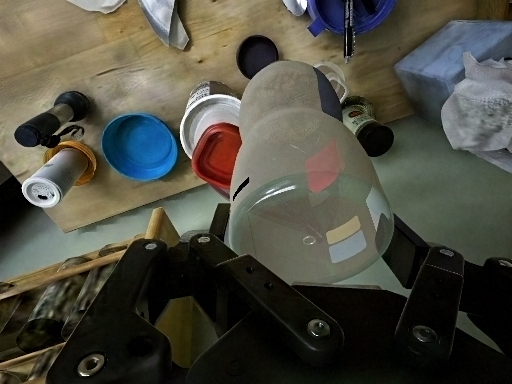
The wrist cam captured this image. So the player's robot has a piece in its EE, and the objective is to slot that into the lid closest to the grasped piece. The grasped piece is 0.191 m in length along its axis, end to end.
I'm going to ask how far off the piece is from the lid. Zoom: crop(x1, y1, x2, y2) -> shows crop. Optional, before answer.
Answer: crop(210, 0, 490, 280)
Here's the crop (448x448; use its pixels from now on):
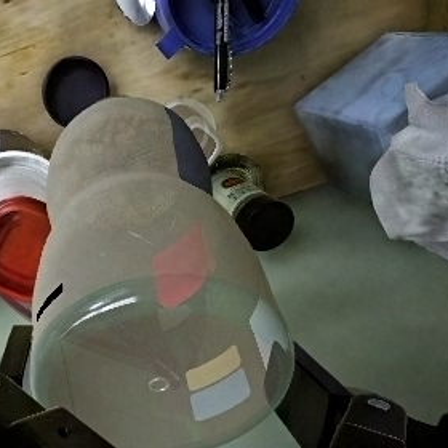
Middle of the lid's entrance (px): [76, 94]
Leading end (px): [118, 144]
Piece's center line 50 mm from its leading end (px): [124, 182]
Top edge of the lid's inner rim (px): [76, 58]
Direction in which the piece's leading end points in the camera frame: [0.01, -0.67, 0.74]

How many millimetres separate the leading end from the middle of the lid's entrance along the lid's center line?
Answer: Can't tell exactly from nearly end-on: about 167 to 217 mm. A look from the side would help.
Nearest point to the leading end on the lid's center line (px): [122, 134]
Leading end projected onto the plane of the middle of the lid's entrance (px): [74, 100]
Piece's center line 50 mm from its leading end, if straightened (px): [139, 164]

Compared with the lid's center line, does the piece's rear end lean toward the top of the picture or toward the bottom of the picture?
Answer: Down

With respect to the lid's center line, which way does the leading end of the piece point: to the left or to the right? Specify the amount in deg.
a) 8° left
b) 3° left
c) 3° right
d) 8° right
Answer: d

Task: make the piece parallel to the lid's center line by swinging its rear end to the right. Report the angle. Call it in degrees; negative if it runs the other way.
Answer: 8

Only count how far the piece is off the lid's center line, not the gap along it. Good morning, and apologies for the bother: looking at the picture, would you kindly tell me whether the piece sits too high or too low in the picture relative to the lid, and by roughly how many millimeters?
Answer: Too low, by 5.6 mm
